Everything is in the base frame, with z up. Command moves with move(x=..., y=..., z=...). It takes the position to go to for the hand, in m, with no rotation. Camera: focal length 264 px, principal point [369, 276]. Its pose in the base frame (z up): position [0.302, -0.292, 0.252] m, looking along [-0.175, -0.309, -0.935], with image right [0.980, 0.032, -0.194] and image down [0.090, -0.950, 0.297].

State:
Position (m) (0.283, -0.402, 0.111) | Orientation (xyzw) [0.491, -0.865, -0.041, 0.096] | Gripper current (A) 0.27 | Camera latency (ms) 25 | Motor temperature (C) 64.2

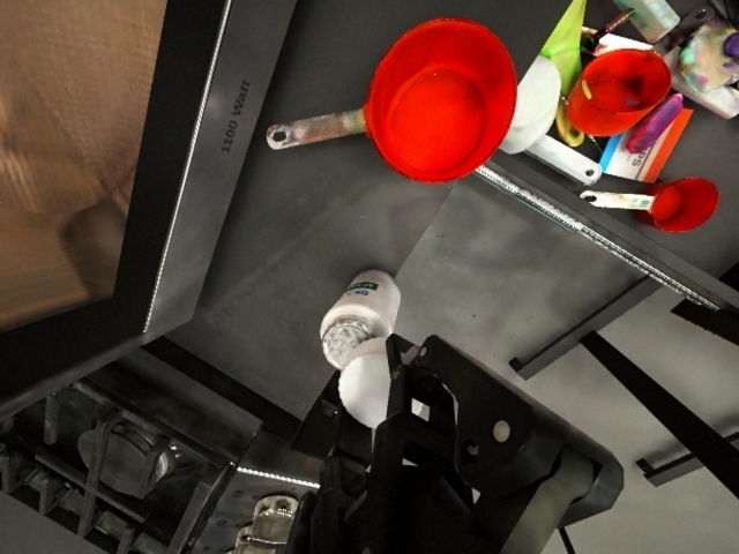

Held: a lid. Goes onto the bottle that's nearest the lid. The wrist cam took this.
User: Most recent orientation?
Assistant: [0.491, -0.865, -0.041, 0.096]
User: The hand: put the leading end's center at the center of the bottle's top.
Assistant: move(x=0.258, y=-0.391, z=0.105)
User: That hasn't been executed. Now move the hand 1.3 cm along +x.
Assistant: move(x=0.296, y=-0.402, z=0.111)
